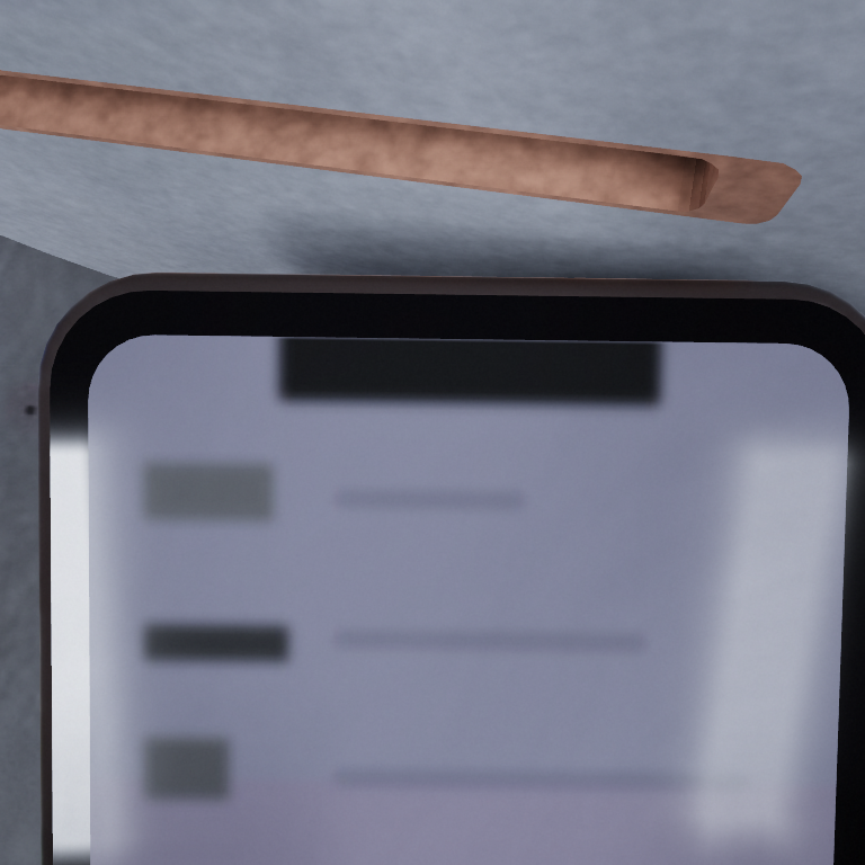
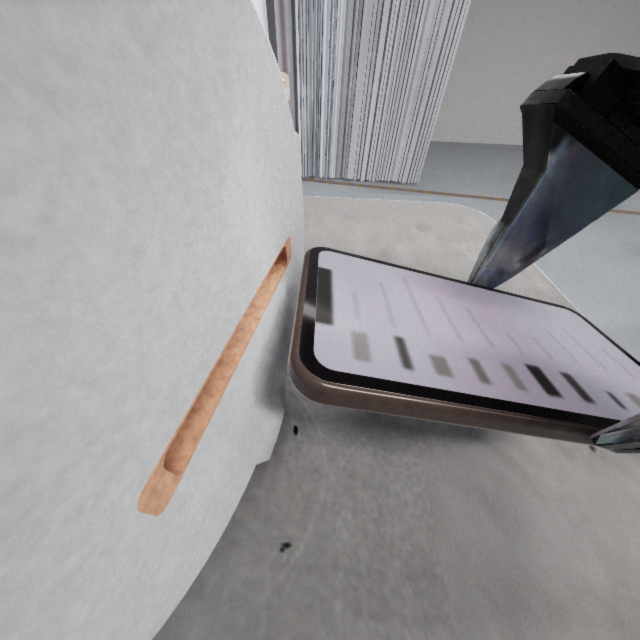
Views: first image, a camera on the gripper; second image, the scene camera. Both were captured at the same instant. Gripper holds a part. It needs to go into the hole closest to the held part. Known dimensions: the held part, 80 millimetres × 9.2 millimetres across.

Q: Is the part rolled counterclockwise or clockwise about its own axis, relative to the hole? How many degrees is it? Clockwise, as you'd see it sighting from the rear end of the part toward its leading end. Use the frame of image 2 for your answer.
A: 7 degrees clockwise
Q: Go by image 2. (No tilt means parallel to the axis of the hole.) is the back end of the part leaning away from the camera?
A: yes
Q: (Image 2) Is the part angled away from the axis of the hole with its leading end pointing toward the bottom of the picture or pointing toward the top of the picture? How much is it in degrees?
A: 2 degrees up
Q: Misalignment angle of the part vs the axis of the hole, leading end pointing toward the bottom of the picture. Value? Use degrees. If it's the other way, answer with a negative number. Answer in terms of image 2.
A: -2
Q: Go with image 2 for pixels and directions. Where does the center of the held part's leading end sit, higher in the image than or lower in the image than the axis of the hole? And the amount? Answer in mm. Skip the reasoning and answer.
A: 11.5 mm higher
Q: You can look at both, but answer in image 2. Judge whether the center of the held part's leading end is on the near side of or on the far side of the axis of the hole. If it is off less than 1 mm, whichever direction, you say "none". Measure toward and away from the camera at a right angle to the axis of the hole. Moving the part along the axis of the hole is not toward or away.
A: Far side
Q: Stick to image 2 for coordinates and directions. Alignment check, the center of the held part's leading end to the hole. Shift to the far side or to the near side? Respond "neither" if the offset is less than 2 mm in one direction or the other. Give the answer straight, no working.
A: Near side
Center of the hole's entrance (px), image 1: x=281, y=136
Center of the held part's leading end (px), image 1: x=468, y=280
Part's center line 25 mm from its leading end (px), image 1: x=465, y=538
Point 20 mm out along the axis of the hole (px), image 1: x=235, y=334
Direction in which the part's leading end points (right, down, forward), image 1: [0.01, -1.00, -0.04]
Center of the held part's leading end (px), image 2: x=298, y=297
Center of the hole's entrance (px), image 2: x=249, y=324
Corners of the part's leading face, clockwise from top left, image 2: x=306, y=246, x=289, y=363, x=284, y=382, x=302, y=262
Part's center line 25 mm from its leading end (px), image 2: x=362, y=311
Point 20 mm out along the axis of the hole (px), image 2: x=312, y=335
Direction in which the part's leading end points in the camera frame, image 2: [-0.97, -0.20, -0.14]
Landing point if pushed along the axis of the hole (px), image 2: x=271, y=293
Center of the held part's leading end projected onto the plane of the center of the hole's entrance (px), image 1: x=487, y=182
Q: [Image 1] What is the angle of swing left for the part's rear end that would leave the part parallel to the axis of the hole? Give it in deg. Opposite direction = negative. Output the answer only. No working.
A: 11
